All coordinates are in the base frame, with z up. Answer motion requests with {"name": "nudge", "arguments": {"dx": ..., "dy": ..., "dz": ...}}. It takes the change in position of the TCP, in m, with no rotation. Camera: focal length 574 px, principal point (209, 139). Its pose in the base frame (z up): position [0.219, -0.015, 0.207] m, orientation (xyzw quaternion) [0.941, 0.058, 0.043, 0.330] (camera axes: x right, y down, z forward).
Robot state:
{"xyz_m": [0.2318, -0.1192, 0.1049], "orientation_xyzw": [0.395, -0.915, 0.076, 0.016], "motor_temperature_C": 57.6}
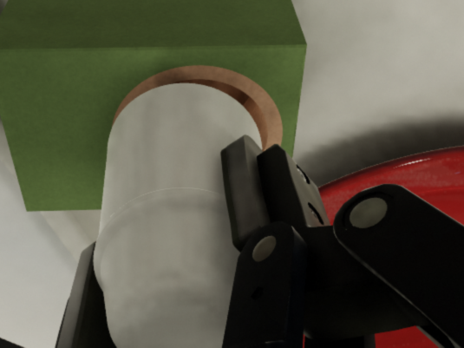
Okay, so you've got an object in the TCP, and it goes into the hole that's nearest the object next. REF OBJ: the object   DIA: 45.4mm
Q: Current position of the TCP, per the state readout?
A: [0.2318, -0.1192, 0.1049]

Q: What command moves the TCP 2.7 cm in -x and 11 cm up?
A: {"name": "nudge", "arguments": {"dx": -0.0270, "dy": 0.0000, "dz": 0.1100}}

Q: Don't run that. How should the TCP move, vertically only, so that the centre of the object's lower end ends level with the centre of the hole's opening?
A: {"name": "nudge", "arguments": {"dx": 0.0000, "dy": 0.0000, "dz": -0.0176}}
